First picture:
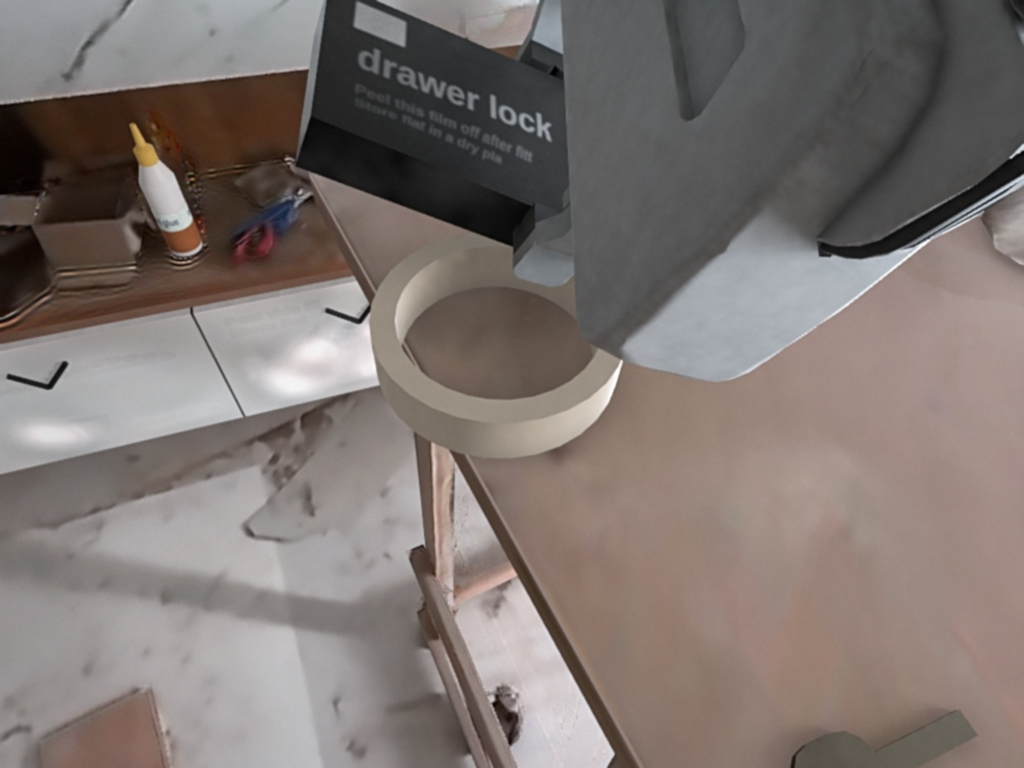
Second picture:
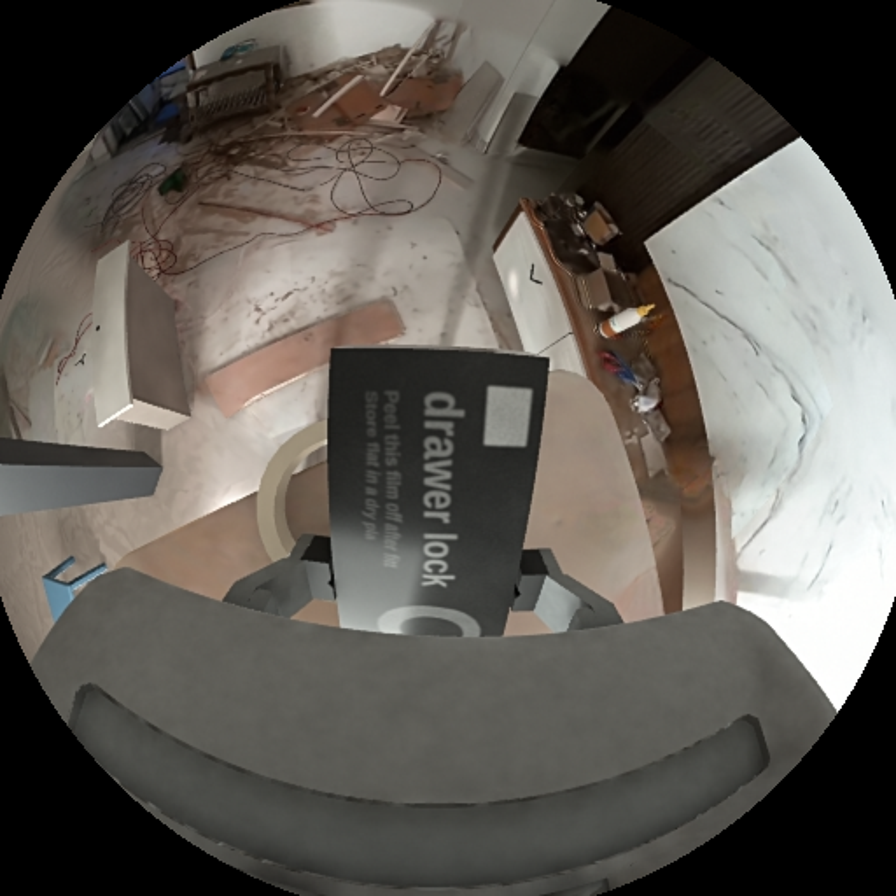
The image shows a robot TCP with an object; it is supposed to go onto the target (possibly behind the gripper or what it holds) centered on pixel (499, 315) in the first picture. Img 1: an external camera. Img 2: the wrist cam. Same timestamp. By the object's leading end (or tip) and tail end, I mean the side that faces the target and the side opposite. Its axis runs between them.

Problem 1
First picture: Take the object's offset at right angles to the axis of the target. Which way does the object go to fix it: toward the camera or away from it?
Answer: Toward the camera, 28.8 mm.
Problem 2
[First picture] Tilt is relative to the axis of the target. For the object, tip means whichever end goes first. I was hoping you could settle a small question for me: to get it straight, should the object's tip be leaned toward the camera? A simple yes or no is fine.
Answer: Yes
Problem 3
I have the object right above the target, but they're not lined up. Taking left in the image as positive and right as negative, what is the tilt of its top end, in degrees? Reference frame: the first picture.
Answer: -25°
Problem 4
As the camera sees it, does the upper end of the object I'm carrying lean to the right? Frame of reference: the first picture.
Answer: Yes
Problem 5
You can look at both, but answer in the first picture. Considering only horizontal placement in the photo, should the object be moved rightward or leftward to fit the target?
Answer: It should be moved leftward.
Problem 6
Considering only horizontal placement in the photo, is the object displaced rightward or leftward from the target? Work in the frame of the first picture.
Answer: It's displaced rightward.
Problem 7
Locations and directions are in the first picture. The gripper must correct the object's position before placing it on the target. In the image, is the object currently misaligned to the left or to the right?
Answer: To the right
